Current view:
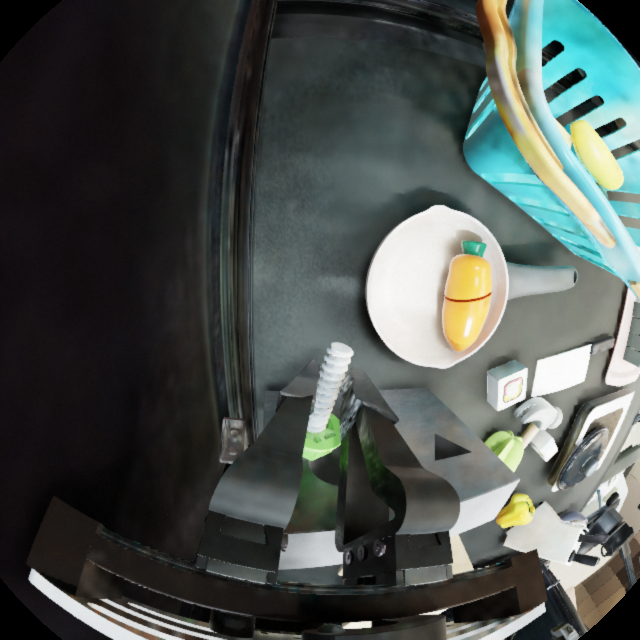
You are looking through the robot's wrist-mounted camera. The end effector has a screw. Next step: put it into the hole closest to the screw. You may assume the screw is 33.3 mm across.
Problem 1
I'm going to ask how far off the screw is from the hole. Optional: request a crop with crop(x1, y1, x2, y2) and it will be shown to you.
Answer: crop(190, 300, 410, 520)
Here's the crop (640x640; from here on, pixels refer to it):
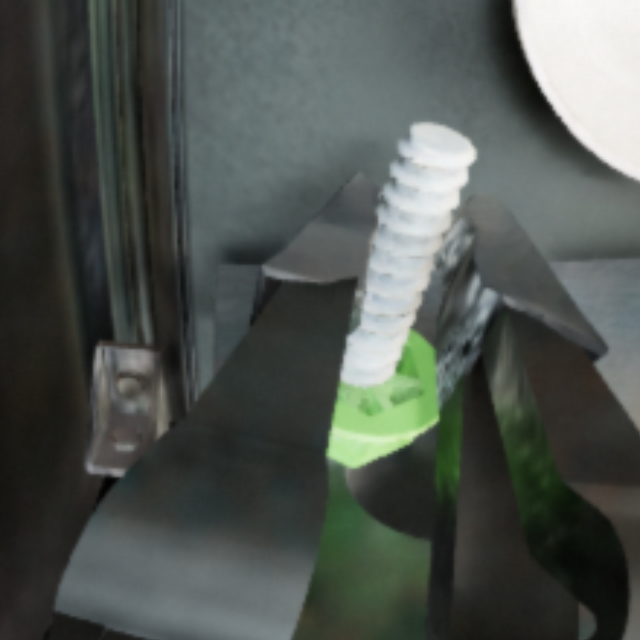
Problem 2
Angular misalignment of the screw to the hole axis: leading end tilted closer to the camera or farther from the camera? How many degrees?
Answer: farther, 5 degrees
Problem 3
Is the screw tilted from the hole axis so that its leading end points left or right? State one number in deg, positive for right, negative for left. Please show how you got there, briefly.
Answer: Leading end at (343, 413)
50 mm back along its center line: (421, 192)
If it were straight, that would be at (368, 167)
The difference has a component of 56.7 px right
At about 6.45 px/mm, that's 56.7 / 6.45 = 8.8 mm
Its tail end leans asin(8.8 / 50) = 10° that way, so its leading end points left
So: -10
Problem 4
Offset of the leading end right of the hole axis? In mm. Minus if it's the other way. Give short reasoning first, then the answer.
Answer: Leading end at (343, 413), hole at (437, 474)
Gap along the axis ≈ 11.3 mm
Pushed straight in, it lands at (339, 457)
Its miss has a component of 100.5 px left
Scale that way ≈ 5.27 px/mm
Offset = 100.5 / 5.27 = 19.1 mm
So: -19.1
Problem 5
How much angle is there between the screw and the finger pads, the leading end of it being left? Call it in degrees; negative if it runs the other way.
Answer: -1
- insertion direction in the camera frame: [-0.10, 0.96, 0.25]
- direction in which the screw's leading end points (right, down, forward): [-0.26, 0.90, 0.35]
